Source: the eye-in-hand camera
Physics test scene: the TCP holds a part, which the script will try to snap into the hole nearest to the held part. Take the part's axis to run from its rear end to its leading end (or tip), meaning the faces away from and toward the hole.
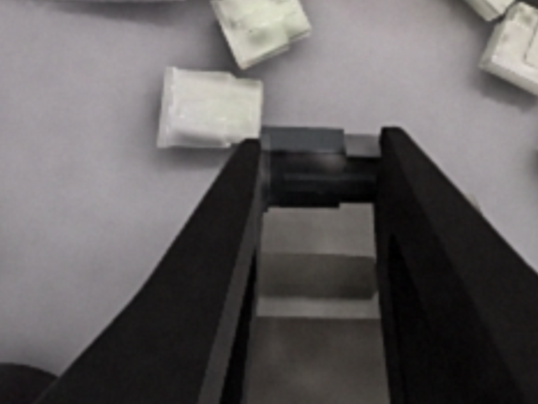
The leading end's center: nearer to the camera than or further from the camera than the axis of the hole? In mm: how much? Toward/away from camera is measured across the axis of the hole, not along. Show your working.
Leading end at [317, 198], hole at [313, 275]
Gap along the axis ≈ 15.7 mm
Pushed straight in, it lands at [312, 273]
Its miss has a component of 1.9 px further from the camera
Scale that way ≈ 4.58 px/mm
Offset = 1.9 / 4.58 = 0.4 mm
Answer: 0.4 mm further
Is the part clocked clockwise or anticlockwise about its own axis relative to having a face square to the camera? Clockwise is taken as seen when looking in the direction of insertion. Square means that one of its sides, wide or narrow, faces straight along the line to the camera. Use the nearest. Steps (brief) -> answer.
Across its leading end, its midline runs from [257, 196] to [377, 199]
Square to the camera, that would run from [258, 192] to [377, 203]
So it's rolled about 5° anticlockwise
Answer: anticlockwise
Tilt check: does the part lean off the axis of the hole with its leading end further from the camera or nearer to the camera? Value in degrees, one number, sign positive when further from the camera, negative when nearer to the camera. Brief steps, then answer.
If it were straight, the part would be seen about 52° from end-on
It's seen about 45° from end-on
Its rear end leans 52 - 45 = 7° nearer to the camera, so its leading end points further from the camera
Answer: 7
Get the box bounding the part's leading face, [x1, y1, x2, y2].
[256, 182, 377, 212]
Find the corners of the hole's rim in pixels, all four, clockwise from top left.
[251, 252], [374, 255], [381, 300], [244, 297]
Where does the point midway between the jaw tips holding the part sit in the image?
[319, 159]
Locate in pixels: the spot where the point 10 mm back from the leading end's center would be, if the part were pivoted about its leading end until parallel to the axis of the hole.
[321, 145]
